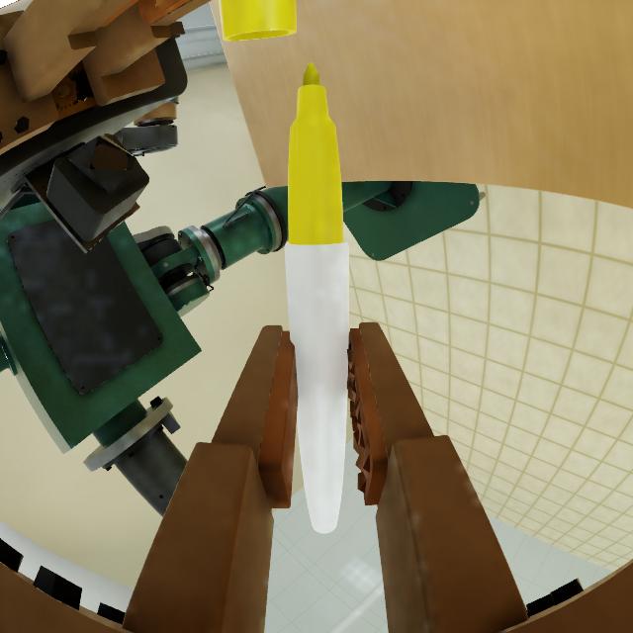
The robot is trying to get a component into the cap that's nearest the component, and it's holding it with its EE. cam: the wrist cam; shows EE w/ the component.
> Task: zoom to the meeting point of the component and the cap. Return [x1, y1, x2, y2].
[160, 0, 420, 260]
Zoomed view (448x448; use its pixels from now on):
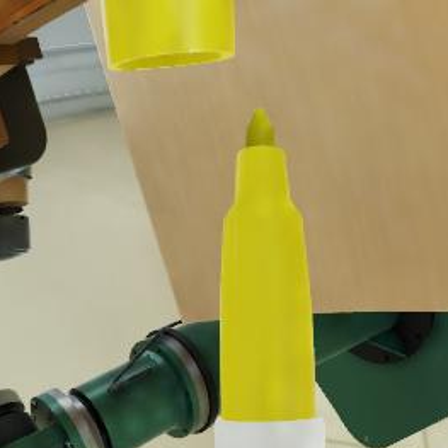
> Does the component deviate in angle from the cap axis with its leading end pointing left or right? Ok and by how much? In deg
Right, 2°
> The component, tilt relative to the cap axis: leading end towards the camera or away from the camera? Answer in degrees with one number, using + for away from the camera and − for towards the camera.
26
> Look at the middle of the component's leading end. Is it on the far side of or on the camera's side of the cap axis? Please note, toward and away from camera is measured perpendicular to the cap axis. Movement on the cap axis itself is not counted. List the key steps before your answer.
Leading end at (259, 109), cap at (171, 60)
Gap along the axis ≈ 6.5 mm
Pushed straight in, it lands at (257, 56)
Its miss has a component of 2.8 px away from the camera
Scale that way ≈ 1.07 px/mm
Offset = 2.8 / 1.07 = 2.6 mm
Answer: Far side
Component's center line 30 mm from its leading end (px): (267, 362)
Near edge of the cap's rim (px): (166, 53)
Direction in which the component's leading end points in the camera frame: [-0.03, -0.94, -0.33]
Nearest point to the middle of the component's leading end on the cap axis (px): (175, 115)
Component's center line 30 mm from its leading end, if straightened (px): (268, 340)
